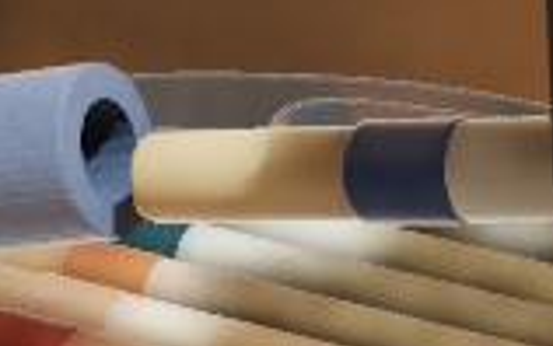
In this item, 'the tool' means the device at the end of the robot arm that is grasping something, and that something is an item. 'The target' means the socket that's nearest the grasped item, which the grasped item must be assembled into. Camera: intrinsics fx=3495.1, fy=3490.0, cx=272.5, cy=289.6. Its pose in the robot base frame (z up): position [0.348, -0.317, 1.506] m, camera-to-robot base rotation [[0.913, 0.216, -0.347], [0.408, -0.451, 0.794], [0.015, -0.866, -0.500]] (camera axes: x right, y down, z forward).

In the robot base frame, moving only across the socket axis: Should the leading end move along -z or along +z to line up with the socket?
+z
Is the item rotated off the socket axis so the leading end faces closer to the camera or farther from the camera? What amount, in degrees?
Closer, 1 deg
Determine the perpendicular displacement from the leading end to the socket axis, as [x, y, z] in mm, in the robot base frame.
[-1.1, 1.0, 3.2]
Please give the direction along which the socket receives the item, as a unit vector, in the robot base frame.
[-0.94, 0.00, -0.33]
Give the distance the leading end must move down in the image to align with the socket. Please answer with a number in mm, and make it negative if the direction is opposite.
-3.5
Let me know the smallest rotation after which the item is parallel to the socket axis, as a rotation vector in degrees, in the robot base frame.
[0, -5, 1]
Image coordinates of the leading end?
(149, 177)
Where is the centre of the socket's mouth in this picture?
(109, 150)
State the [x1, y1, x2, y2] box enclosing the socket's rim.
[80, 98, 137, 202]
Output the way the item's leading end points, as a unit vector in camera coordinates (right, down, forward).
[-0.88, 0.00, 0.48]
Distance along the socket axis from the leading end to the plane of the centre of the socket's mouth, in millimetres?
4.4 mm
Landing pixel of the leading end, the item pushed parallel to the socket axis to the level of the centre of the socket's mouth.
(114, 181)
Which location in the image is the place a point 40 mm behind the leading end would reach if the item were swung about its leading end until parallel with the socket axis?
(480, 138)
